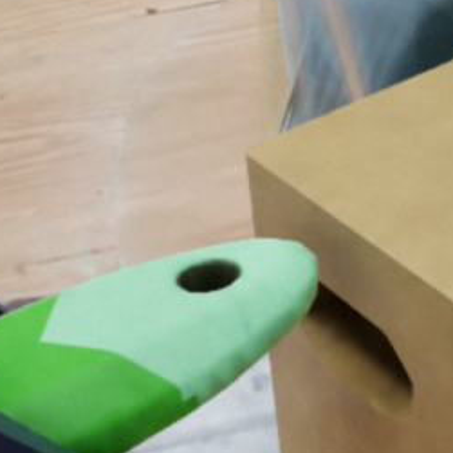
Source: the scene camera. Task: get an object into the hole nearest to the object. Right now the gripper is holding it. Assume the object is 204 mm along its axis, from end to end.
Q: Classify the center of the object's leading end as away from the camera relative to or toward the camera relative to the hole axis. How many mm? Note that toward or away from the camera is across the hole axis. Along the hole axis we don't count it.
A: Toward, 10 mm
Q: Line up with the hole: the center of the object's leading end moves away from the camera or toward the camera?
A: Away
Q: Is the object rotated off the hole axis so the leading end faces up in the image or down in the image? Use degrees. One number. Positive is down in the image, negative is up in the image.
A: 0
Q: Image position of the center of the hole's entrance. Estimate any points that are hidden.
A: (350, 348)
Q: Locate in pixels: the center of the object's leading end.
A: (309, 260)
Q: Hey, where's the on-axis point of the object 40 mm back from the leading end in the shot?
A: (52, 387)
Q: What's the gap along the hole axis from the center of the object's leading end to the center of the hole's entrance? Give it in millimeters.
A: 5 mm
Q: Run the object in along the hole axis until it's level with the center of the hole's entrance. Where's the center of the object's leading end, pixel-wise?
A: (337, 246)
